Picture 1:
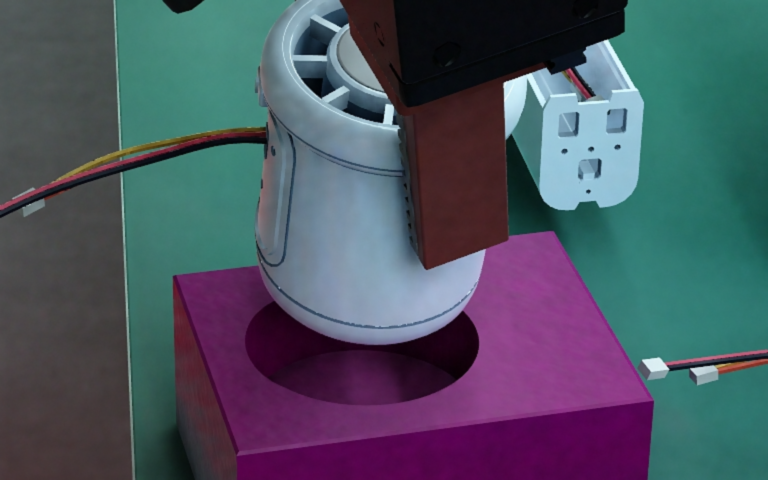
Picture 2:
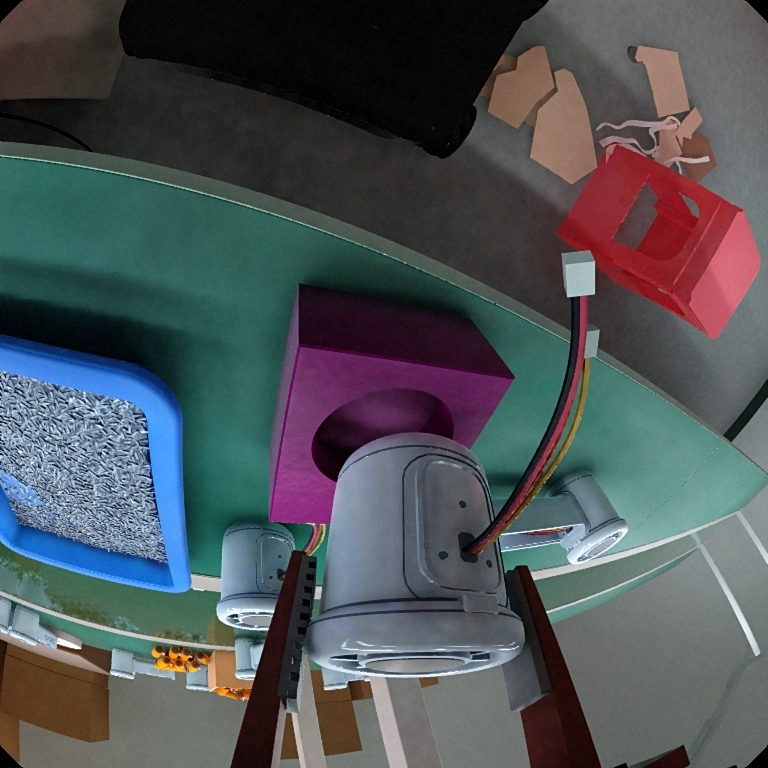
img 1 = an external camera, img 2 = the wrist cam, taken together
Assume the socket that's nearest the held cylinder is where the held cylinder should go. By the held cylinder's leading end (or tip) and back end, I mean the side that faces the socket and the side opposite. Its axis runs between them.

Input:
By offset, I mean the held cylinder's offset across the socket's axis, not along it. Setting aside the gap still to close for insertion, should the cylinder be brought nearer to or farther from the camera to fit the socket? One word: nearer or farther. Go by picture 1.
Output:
nearer
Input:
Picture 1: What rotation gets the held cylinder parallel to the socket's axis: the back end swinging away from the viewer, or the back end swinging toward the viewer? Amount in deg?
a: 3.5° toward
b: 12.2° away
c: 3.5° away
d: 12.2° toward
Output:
b
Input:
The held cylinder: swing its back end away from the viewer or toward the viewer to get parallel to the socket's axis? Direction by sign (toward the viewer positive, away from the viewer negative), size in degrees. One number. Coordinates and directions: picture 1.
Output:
-12.2
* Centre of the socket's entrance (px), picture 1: (362, 339)
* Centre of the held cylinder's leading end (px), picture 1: (366, 272)
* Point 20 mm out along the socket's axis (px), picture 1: (363, 264)
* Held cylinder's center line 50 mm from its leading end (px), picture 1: (389, 104)
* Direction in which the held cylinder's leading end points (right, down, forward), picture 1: [-0.10, 0.72, 0.68]
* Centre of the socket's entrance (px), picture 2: (384, 445)
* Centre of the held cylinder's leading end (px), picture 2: (411, 478)
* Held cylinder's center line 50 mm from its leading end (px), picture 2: (414, 619)
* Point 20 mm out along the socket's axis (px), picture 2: (397, 491)
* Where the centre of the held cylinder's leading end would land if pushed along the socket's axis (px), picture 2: (403, 451)
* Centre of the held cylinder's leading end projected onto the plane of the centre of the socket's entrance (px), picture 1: (365, 319)
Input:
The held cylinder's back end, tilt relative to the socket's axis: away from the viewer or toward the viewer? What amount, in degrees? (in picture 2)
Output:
Toward, 4.9°
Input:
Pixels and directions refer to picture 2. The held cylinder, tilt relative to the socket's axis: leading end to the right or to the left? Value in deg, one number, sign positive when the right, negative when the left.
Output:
12.2
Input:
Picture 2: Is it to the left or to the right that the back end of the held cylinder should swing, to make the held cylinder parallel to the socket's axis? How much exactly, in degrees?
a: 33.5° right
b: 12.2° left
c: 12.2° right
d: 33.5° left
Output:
c
